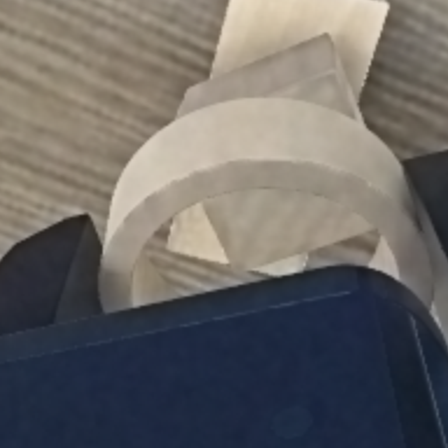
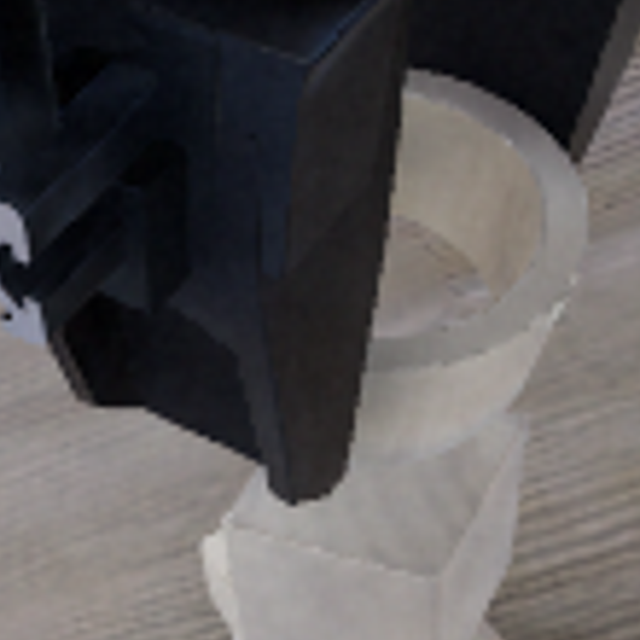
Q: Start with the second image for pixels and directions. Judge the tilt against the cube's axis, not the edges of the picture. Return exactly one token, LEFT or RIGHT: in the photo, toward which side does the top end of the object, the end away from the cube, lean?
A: RIGHT

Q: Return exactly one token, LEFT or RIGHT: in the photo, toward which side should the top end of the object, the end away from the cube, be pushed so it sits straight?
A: LEFT

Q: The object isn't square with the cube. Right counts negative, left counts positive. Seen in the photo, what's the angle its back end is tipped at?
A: -11°

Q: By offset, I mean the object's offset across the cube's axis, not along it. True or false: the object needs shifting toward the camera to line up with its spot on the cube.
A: False

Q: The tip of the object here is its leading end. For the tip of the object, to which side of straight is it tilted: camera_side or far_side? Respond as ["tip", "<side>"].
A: ["tip", "far_side"]

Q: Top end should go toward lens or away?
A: away

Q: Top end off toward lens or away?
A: toward

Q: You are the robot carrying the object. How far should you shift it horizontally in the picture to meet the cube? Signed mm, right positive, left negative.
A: +3.5 mm
